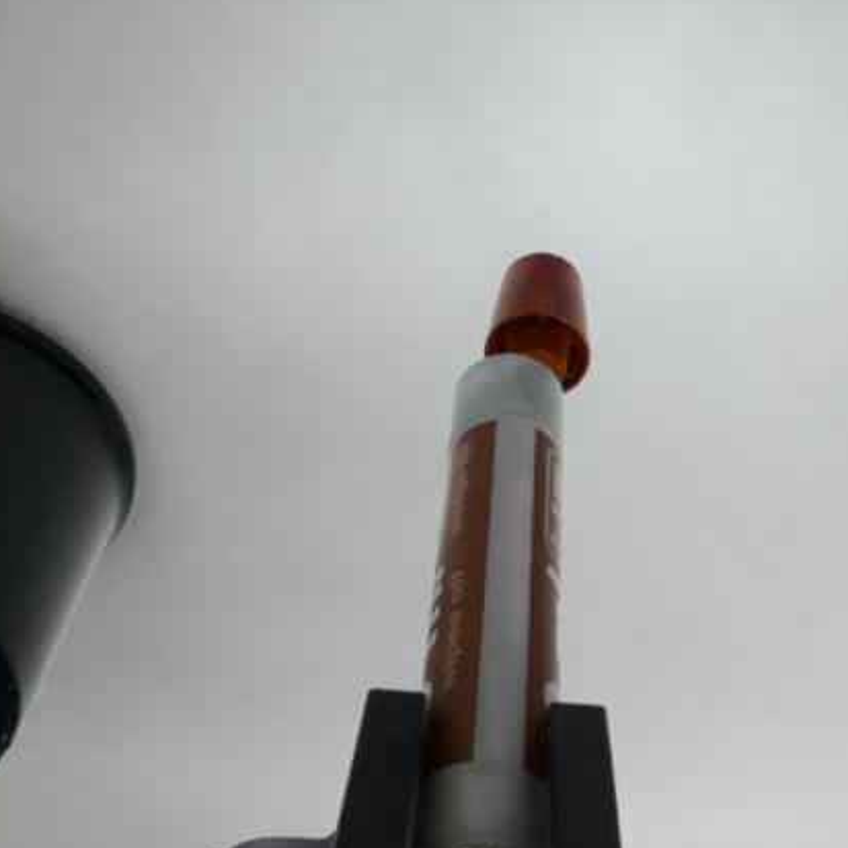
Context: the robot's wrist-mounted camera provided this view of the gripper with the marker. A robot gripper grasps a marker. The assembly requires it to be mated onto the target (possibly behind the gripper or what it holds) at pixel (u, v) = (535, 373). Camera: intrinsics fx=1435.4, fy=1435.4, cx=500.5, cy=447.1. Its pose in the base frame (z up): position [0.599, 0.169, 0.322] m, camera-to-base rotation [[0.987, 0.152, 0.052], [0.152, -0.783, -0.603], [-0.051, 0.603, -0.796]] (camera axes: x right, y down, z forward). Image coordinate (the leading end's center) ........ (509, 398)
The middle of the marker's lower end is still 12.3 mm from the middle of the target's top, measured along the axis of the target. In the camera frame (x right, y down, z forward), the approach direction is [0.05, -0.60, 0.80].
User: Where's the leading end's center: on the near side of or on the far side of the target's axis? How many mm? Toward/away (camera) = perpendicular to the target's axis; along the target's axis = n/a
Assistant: Near side, 3 mm
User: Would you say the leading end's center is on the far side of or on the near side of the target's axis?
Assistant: Near side
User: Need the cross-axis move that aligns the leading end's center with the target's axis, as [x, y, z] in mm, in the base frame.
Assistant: [4.4, -2.9, 0.0]
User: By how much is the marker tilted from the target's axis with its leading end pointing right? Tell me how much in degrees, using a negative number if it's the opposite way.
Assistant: -0.7
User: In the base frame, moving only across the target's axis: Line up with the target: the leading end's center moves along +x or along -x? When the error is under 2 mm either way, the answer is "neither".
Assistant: +x
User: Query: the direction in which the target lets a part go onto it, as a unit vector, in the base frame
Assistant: [0.00, 0.00, -1.00]
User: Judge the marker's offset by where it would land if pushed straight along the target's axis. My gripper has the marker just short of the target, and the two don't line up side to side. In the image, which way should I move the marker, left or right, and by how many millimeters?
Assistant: Right, 4 mm
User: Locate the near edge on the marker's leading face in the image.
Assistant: (511, 352)
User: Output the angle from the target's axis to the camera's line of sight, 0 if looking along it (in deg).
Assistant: 34.2 degrees
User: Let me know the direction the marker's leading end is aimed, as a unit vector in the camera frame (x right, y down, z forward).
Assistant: [0.04, -0.61, 0.79]
